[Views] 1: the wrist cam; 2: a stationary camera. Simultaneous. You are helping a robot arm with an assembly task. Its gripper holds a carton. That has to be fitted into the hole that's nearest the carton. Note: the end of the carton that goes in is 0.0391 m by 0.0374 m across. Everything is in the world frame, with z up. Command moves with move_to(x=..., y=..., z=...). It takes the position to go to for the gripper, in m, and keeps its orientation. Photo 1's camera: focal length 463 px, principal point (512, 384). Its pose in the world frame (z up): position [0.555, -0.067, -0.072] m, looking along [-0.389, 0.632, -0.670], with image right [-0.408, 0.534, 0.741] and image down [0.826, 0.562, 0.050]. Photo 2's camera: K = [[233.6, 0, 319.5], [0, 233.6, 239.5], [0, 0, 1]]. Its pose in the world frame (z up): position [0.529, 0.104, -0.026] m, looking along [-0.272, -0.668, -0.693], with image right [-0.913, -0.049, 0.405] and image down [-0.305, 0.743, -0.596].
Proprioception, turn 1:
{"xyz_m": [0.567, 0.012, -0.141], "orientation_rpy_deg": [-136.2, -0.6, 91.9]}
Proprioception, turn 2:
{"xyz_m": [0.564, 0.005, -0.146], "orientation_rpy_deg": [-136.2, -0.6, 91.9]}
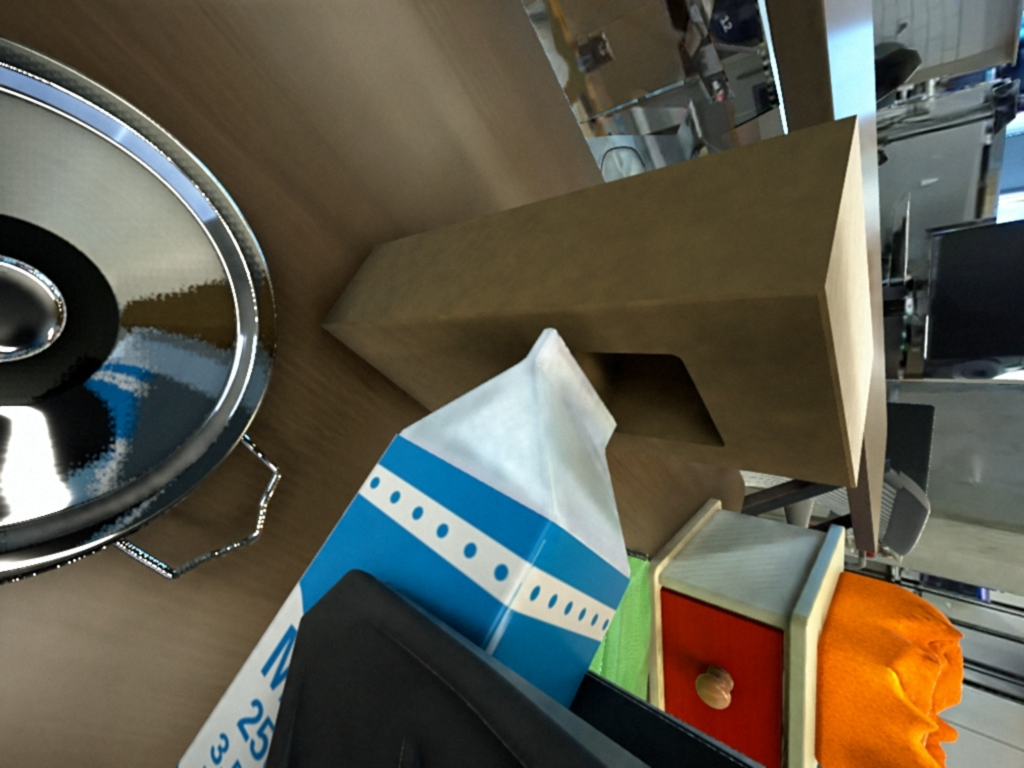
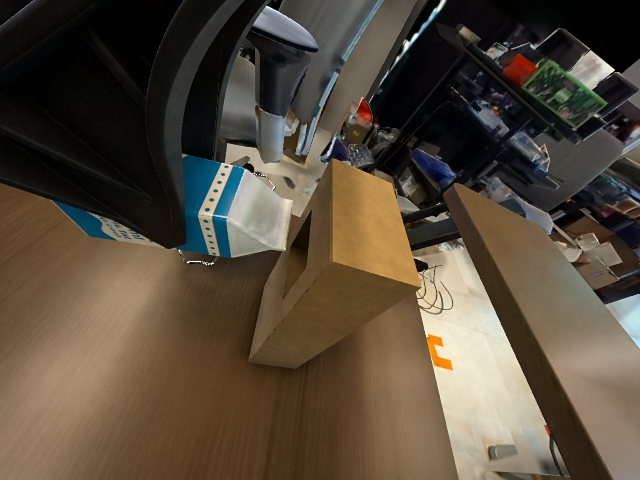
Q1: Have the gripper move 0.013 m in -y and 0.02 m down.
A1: move_to(x=0.564, y=-0.008, z=-0.166)
